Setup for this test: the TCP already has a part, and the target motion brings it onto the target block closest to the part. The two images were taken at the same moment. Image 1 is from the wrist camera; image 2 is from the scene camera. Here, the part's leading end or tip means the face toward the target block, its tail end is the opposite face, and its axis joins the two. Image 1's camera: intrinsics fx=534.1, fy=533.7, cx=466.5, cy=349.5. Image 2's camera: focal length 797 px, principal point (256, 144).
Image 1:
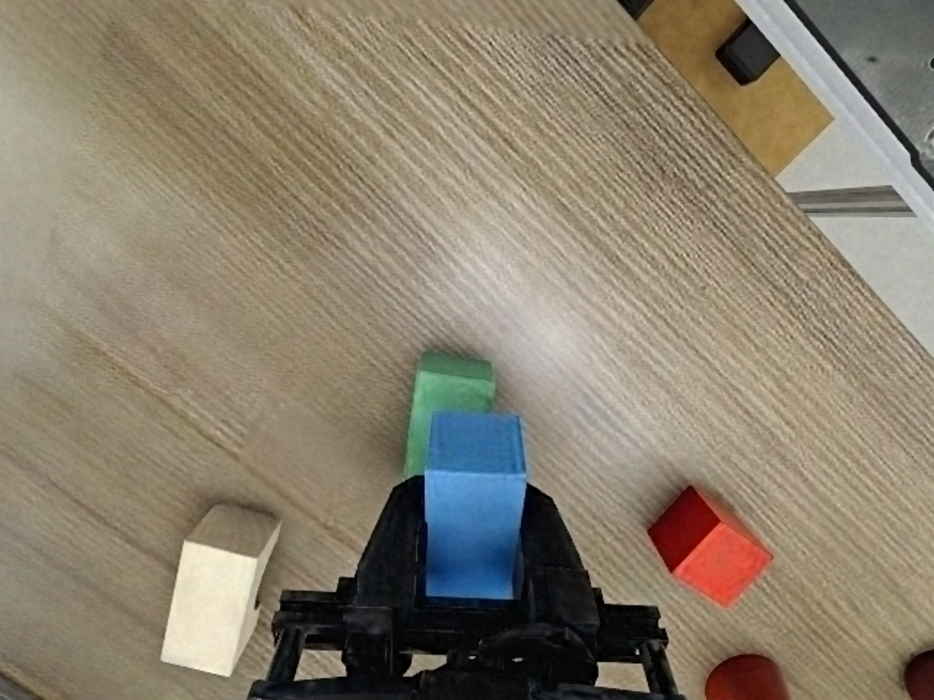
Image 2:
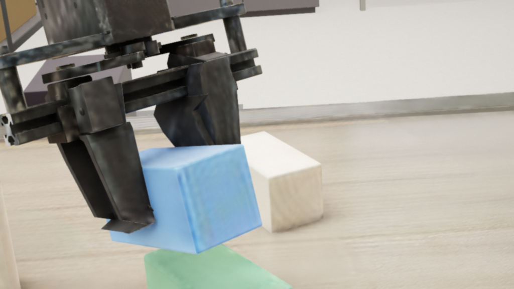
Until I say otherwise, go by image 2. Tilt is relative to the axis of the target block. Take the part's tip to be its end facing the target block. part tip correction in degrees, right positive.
-8

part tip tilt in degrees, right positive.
8

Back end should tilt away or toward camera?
toward

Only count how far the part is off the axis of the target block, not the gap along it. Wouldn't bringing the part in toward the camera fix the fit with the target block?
No

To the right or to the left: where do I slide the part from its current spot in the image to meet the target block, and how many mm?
To the right, 9.8 mm

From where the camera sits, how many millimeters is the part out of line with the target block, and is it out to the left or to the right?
9.8 mm, to the left
